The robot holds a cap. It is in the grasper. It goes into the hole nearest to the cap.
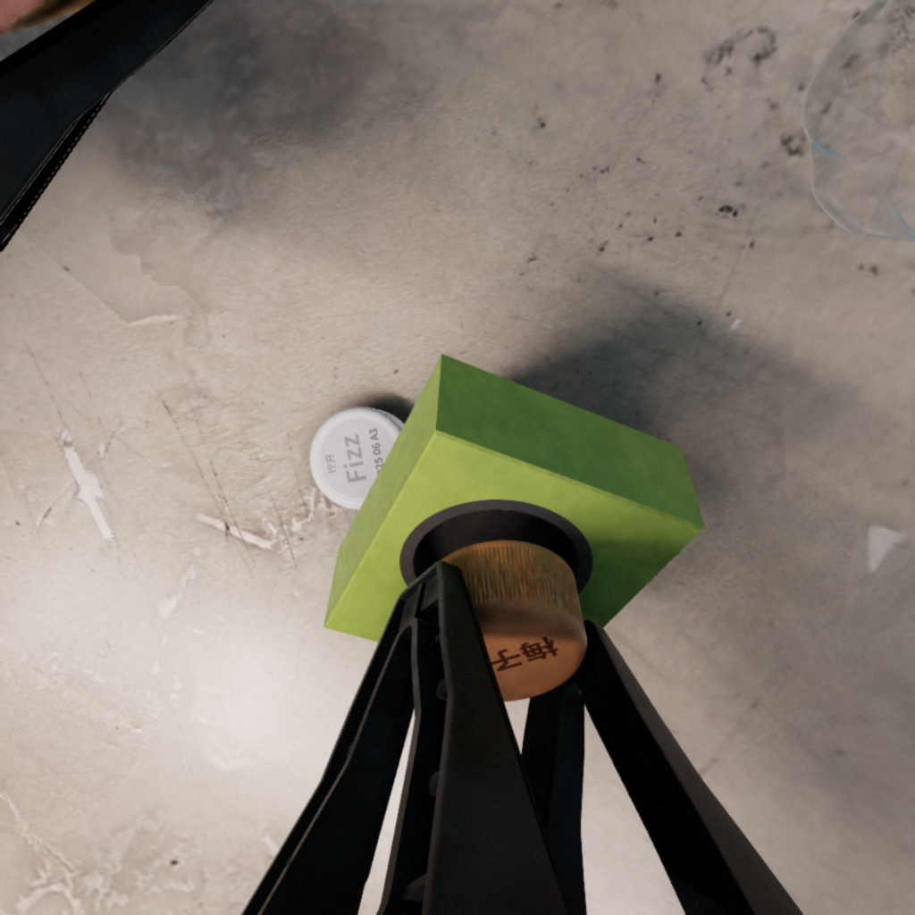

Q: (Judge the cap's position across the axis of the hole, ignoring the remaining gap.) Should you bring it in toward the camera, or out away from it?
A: In toward the camera

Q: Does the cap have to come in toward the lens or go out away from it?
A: in

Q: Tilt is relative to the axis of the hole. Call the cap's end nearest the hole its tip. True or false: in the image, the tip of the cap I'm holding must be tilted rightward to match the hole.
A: True

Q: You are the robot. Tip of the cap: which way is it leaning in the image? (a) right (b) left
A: b

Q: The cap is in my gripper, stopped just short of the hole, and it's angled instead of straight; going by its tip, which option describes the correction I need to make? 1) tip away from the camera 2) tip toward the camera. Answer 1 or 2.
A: 2

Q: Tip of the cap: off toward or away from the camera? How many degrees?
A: Away, 2°

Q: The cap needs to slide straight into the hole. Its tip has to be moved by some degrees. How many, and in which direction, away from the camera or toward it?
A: 2 degrees, toward the camera.
